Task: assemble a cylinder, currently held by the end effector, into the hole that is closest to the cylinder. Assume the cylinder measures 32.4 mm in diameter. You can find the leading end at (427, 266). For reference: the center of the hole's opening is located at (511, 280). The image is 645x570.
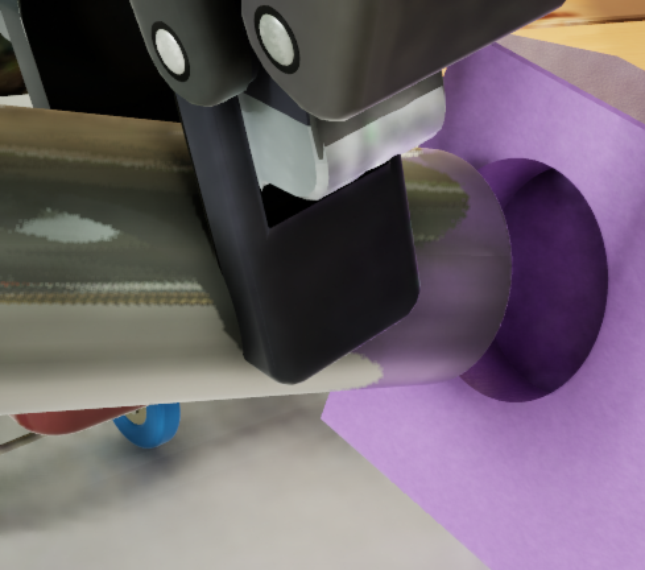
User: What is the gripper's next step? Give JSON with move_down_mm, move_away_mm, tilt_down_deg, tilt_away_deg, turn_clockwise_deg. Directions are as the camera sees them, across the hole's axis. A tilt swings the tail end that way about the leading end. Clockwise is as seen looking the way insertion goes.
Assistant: {"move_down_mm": 1.7, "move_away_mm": -7.2, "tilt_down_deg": 0, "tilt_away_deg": 0, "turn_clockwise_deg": 0}
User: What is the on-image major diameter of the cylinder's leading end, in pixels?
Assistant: 235
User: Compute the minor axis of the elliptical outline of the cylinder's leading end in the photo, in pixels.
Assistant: 165
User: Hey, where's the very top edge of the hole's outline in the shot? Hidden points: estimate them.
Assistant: (513, 157)
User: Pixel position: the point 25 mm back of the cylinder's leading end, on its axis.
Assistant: (285, 264)
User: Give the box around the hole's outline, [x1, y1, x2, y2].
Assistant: [424, 158, 608, 402]
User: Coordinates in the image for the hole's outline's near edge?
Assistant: (608, 282)
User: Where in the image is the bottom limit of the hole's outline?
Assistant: (509, 402)
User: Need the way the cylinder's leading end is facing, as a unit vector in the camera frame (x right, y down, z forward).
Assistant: [0.67, 0.00, 0.74]
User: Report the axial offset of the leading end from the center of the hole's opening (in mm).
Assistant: 9
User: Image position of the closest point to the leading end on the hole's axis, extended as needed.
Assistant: (465, 279)
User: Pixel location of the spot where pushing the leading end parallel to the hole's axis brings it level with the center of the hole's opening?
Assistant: (473, 267)
